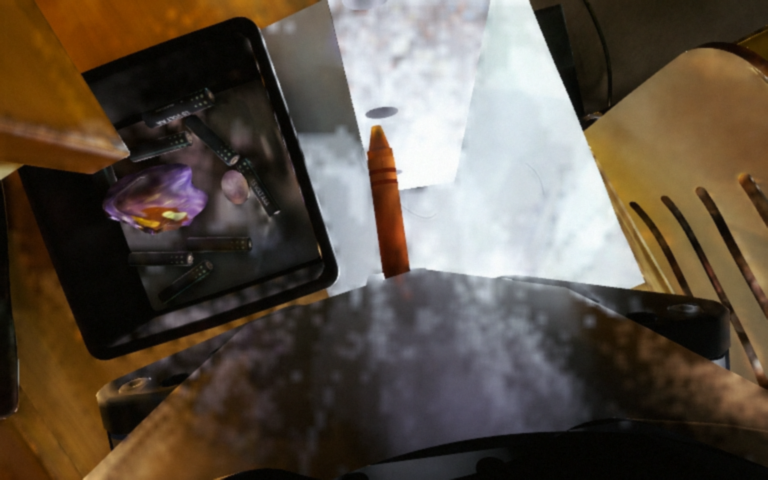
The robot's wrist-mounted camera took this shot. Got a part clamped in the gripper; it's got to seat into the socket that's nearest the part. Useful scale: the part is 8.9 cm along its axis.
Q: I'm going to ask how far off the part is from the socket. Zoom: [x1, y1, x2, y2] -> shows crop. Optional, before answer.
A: [290, 80, 460, 250]
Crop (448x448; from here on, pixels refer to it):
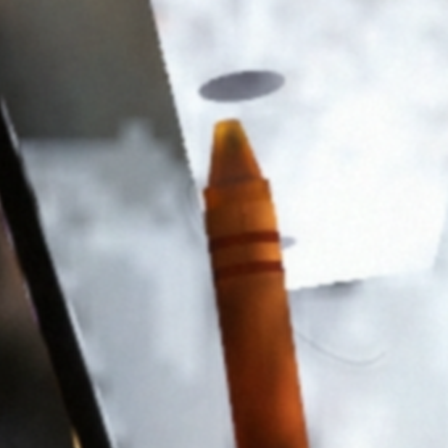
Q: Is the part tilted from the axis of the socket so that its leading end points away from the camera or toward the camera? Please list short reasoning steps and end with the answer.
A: If it were straight, the part would be seen about 57° from end-on
It's seen about 71° from end-on
Its back end leans 71 - 57 = 14° away from the camera, so its leading end points toward the camera
Final answer: toward
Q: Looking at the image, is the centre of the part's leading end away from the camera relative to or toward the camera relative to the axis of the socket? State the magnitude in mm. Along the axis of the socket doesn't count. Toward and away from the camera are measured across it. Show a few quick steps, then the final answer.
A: Leading end at [226, 121], socket at [241, 86]
Gap along the axis ≈ 3.4 mm
Pushed straight in, it lands at [224, 103]
Its miss has a component of 13.4 px away from the camera
Scale that way ≈ 3.57 px/mm
Offset = 13.4 / 3.57 = 3.8 mm
Final answer: 3.8 mm away
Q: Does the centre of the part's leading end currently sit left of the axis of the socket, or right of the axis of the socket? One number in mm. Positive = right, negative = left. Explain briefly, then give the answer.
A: Leading end at [226, 121], socket at [241, 86]
Gap along the axis ≈ 3.4 mm
Pushed straight in, it lands at [224, 103]
Its miss has a component of 19.8 px left
Scale that way ≈ 6.14 px/mm
Offset = 19.8 / 6.14 = 3.2 mm
Final answer: -3.2
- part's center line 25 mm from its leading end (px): [247, 270]
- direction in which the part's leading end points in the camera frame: [-0.14, -0.99, 0.07]
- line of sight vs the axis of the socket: 56°
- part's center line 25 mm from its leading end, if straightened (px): [247, 258]
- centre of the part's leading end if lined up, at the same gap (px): [244, 104]
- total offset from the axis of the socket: 4.9 mm
